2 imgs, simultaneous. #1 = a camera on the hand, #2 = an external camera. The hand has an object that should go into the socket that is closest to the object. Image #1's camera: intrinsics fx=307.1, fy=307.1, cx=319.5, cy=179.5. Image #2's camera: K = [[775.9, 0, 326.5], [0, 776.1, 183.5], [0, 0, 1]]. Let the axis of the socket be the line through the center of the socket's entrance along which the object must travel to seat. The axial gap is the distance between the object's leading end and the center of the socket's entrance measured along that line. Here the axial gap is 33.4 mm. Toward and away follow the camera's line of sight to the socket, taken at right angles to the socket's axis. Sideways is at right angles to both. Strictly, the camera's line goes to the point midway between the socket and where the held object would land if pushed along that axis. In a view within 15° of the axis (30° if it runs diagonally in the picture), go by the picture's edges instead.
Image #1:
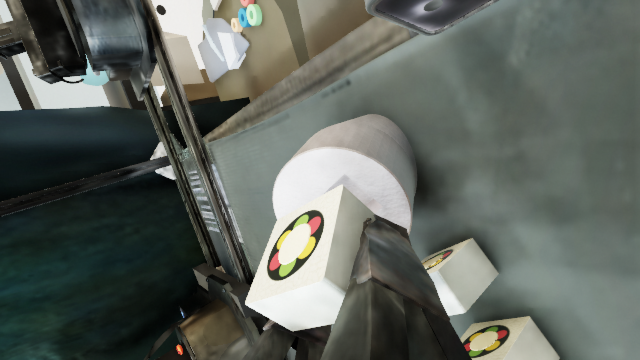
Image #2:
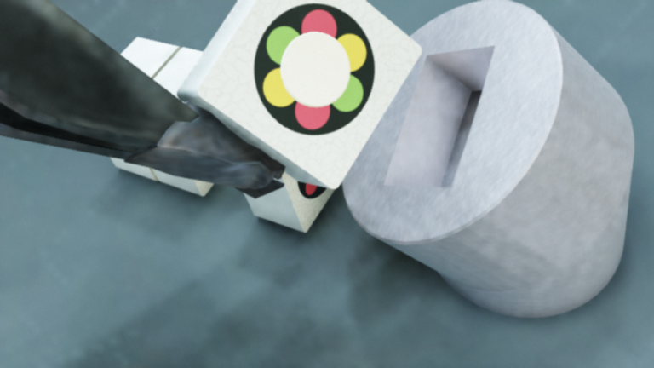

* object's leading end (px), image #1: [326, 218]
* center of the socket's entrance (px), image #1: [337, 214]
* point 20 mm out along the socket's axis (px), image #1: [327, 237]
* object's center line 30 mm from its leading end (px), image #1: [309, 288]
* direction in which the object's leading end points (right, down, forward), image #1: [0.20, -0.68, 0.71]
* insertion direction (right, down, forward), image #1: [0.29, -0.46, 0.84]
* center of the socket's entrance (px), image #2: [438, 116]
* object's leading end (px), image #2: [360, 119]
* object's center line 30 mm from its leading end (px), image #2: [258, 42]
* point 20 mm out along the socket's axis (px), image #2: [391, 81]
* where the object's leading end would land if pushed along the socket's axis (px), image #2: [447, 177]
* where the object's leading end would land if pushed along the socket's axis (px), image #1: [344, 180]
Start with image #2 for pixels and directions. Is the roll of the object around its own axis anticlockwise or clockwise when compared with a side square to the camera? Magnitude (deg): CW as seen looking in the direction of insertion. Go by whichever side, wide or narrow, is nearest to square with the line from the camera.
anticlockwise, 14 degrees
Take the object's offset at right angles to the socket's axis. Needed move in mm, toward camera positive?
-17 mm
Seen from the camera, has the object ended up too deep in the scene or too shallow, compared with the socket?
Too shallow
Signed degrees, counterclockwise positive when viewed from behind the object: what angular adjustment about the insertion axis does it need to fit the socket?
+11
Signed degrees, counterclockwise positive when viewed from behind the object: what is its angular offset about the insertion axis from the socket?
-11
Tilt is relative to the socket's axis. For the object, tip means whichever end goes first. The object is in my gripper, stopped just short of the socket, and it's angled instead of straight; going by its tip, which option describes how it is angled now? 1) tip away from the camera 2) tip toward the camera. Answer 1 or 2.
2
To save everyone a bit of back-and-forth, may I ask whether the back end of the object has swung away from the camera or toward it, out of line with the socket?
Away
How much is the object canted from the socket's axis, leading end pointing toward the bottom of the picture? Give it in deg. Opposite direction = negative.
2
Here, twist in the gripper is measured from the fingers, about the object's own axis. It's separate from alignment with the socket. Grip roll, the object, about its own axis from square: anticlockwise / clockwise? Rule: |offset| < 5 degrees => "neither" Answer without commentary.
clockwise
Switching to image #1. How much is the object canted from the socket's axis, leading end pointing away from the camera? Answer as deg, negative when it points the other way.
-13
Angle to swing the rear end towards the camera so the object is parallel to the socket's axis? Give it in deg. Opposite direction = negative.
13
